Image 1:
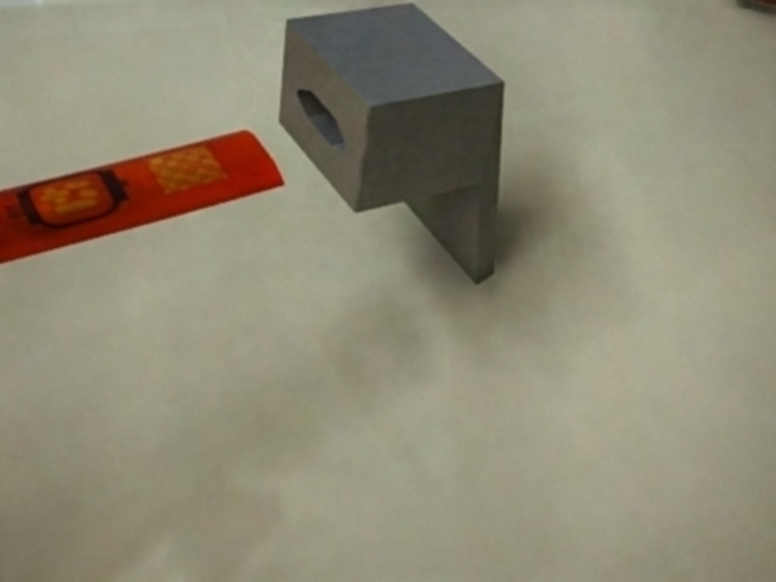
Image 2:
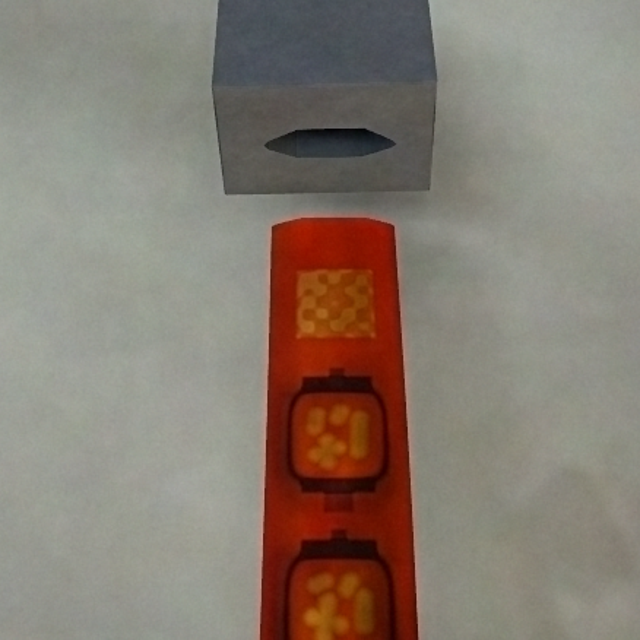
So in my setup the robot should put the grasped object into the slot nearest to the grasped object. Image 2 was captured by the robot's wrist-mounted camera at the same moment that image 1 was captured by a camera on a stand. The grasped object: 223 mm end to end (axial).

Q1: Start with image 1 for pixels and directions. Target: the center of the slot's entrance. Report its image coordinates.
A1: [320, 118]
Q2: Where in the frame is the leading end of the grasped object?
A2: [265, 155]
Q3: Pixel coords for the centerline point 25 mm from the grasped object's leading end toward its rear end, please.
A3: [158, 183]
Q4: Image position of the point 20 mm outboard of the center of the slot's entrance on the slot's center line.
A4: [239, 133]
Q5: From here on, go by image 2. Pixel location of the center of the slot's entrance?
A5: [330, 143]
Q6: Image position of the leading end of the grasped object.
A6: [332, 223]
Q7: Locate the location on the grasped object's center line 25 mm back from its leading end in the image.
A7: [334, 341]
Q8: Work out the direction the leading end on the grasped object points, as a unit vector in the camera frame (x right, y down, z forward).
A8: [0.02, -0.79, 0.61]
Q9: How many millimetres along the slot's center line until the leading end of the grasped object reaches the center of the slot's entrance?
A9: 13.6 mm
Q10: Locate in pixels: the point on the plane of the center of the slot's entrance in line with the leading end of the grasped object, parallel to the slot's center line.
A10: [331, 169]
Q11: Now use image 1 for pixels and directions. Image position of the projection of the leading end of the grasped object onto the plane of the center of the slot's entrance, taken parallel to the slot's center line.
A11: [318, 144]
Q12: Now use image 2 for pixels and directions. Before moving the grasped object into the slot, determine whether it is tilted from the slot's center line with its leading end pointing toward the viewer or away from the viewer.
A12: Toward
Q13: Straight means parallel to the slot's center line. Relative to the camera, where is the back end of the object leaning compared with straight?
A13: Away from the camera
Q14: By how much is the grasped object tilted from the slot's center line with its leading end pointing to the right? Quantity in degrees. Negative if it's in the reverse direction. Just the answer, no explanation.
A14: 0
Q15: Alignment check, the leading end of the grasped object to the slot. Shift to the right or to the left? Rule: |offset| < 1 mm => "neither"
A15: neither
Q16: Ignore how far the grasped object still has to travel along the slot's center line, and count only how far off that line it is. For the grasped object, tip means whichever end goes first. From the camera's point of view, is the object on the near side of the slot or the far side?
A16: The far side.
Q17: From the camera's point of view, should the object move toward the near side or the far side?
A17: Toward the near side.
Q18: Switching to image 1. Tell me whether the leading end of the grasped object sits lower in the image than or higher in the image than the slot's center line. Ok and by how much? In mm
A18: 5.8 mm lower
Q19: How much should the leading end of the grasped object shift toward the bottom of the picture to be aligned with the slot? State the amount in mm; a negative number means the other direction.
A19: -5.8
